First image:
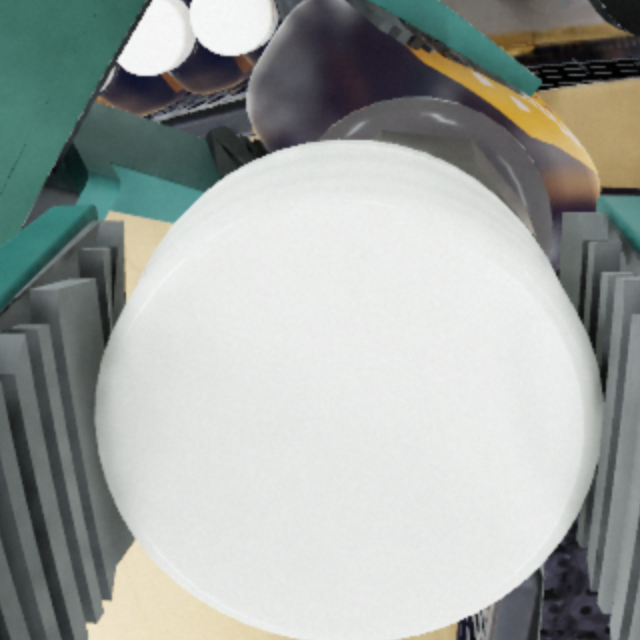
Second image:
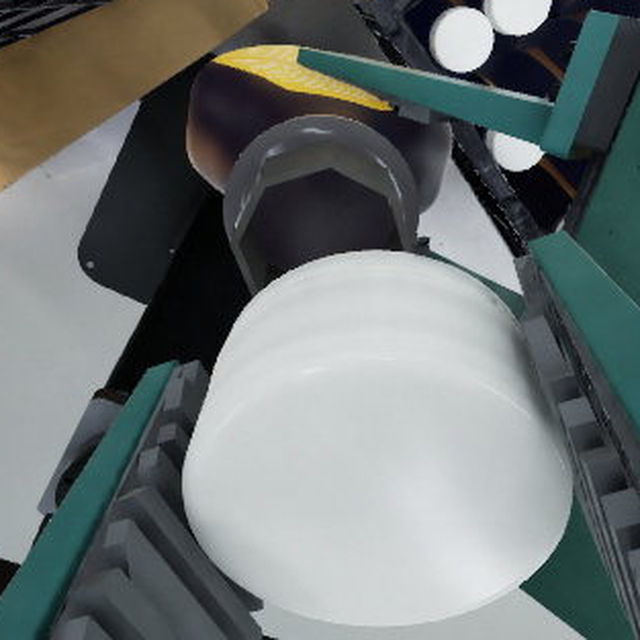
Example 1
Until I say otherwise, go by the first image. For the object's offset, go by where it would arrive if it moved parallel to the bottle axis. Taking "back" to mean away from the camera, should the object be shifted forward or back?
back

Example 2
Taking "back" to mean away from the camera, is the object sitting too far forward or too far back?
too far forward

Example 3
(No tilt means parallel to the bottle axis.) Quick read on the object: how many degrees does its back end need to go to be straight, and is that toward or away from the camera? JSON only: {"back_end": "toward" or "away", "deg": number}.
{"back_end": "away", "deg": 2}

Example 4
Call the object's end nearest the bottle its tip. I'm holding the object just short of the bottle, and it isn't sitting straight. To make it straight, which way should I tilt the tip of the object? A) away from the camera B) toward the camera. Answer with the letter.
B

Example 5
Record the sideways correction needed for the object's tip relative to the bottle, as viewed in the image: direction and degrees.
Right, 6°

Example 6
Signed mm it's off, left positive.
5.1 mm
